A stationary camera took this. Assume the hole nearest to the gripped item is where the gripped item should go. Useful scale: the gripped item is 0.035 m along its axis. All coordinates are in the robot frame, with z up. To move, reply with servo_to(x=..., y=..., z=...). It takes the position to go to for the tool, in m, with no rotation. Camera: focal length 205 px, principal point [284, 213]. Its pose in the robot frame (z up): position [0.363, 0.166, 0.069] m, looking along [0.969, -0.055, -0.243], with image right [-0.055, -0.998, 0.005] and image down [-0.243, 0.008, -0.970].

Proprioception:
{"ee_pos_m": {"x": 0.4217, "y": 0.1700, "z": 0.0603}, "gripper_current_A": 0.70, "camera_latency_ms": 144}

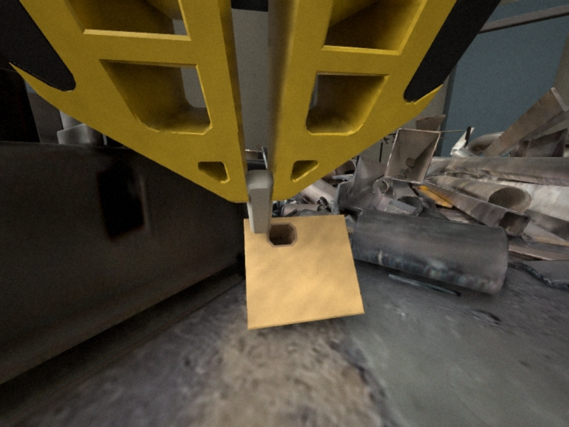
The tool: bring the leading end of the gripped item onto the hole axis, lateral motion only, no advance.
servo_to(x=0.4215, y=0.1614, z=0.0583)
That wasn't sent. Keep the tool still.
servo_to(x=0.4217, y=0.1700, z=0.0603)
